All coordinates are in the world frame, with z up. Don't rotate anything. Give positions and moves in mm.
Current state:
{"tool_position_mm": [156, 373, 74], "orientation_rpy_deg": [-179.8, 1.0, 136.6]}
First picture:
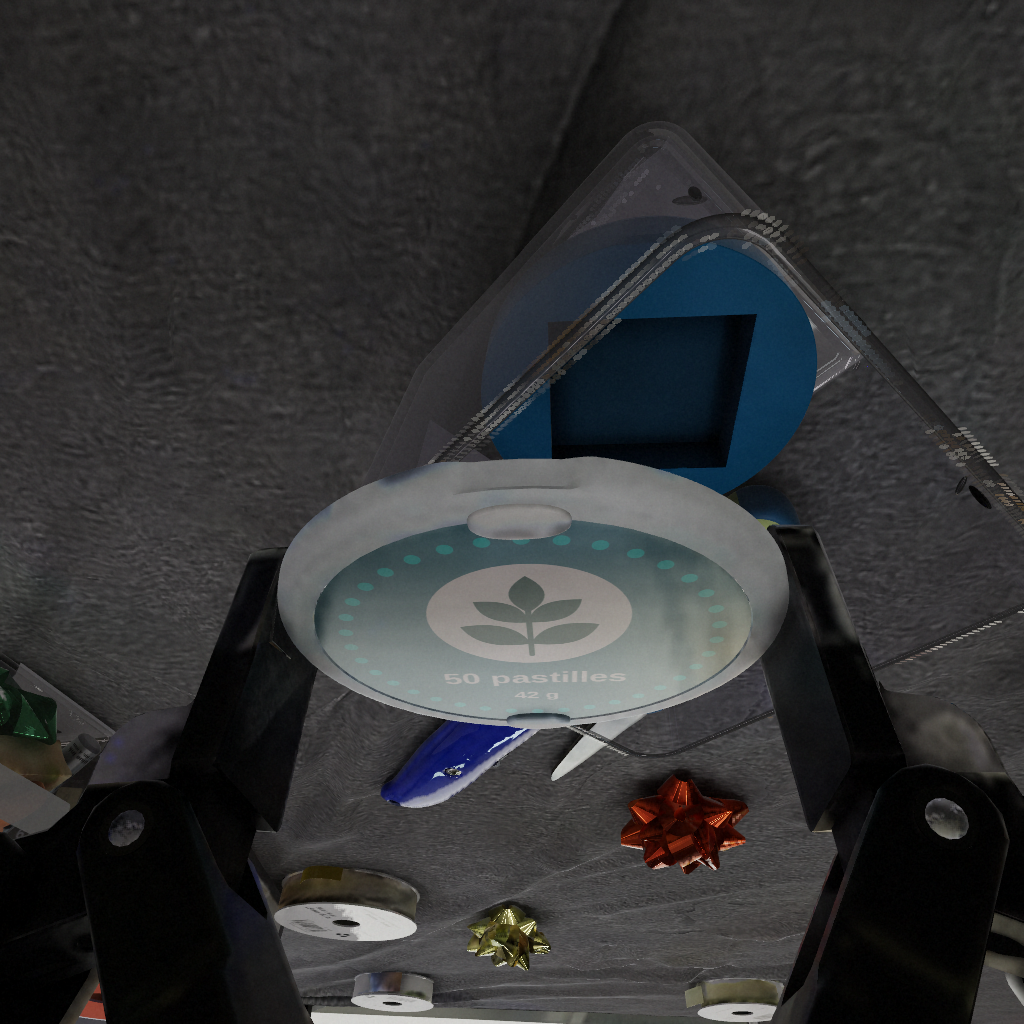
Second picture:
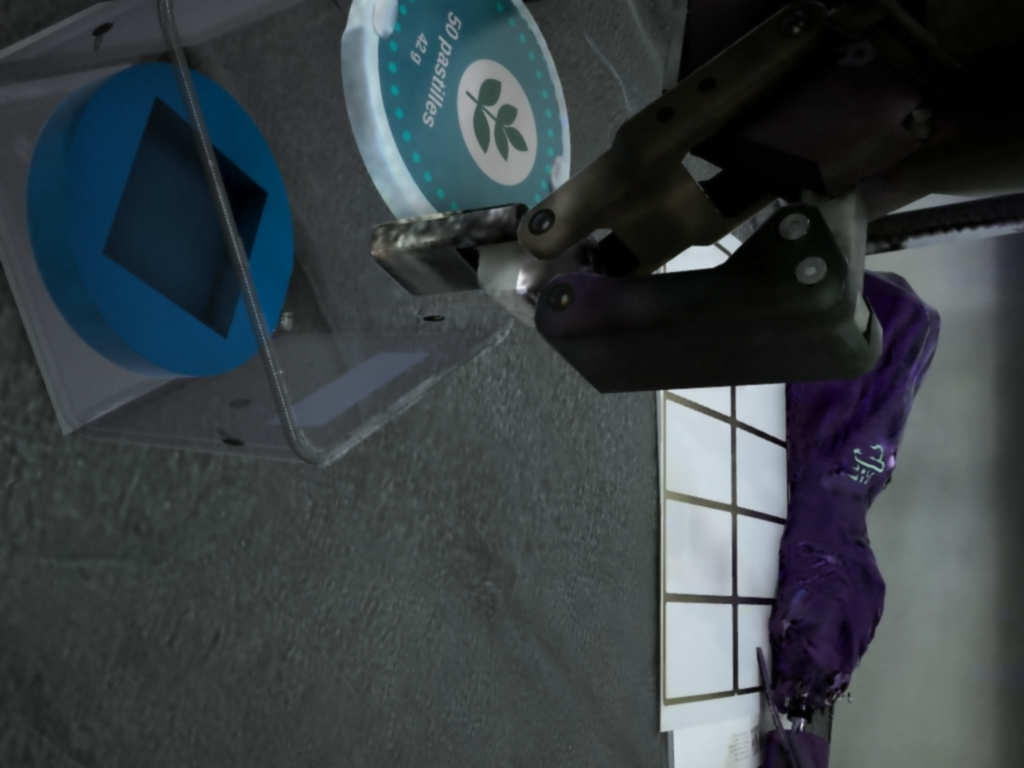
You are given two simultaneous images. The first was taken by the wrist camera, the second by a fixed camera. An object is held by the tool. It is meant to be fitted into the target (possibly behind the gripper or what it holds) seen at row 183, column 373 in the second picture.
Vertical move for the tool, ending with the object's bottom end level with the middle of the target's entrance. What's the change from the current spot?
[0, 0, -12]
